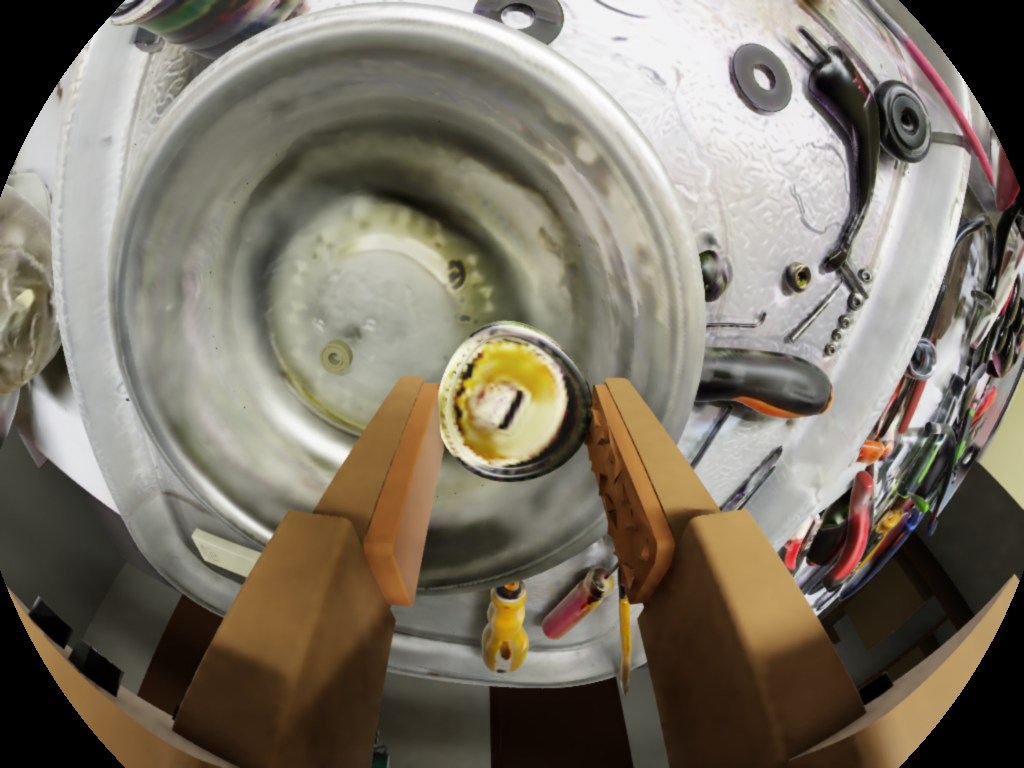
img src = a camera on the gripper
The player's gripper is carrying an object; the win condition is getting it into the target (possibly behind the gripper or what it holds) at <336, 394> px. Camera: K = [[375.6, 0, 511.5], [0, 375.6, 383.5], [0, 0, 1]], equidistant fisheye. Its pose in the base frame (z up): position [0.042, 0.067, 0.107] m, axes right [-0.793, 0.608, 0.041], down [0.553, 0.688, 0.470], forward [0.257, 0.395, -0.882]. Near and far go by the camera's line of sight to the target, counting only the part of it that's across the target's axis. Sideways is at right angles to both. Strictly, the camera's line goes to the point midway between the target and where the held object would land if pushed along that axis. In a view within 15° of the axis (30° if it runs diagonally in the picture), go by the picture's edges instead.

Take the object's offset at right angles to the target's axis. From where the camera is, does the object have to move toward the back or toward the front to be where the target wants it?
back
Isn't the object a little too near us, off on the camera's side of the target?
Yes
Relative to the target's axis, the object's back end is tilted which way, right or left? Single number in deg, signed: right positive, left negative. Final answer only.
-4
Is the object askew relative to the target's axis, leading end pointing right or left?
Right
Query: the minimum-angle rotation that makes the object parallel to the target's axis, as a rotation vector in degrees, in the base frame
[-7, 4, 0]
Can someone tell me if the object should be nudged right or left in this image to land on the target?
It should be nudged left.
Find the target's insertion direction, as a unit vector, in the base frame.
[0.00, 0.00, -1.00]
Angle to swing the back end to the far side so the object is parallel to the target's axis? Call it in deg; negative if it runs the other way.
7
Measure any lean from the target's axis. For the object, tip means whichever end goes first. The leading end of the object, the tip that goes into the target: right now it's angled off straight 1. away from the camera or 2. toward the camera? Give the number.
1
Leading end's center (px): (509, 400)
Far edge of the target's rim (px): (314, 563)
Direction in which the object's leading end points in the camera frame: [-0.02, -0.34, 0.94]
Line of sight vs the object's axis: 23°
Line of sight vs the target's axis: 38°
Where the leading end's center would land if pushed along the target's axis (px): (509, 390)
